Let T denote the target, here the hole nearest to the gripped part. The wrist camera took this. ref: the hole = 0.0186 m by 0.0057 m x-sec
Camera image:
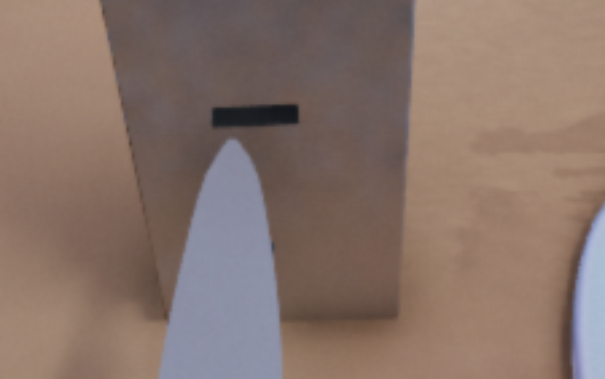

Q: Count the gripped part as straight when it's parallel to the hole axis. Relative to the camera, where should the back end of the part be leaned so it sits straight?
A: Toward the camera
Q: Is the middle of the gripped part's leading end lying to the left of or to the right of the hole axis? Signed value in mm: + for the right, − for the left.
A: -4.2
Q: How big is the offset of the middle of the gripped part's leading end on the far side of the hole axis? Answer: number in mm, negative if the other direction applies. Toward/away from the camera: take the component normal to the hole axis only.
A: -5.7
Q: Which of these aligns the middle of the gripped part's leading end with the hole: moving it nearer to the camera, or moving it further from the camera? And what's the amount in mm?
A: 5.7 mm further
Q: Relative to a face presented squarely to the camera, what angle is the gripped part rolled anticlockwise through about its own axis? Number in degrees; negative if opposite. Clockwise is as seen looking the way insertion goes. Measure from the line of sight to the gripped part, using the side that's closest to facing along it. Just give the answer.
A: -5.2
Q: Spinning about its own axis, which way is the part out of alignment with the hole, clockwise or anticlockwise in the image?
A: It's out clockwise.
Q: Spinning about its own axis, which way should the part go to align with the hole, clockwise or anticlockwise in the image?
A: It should go anticlockwise.
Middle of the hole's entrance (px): (254, 116)
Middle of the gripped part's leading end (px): (232, 139)
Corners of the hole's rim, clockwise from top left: (209, 108), (297, 103), (298, 124), (211, 128)
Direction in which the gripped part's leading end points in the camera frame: [0.05, -0.79, 0.62]
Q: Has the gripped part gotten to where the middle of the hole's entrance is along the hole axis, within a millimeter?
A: No
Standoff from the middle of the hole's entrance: 13.6 mm
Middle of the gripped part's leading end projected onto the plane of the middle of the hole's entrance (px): (234, 95)
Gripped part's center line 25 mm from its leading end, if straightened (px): (229, 232)
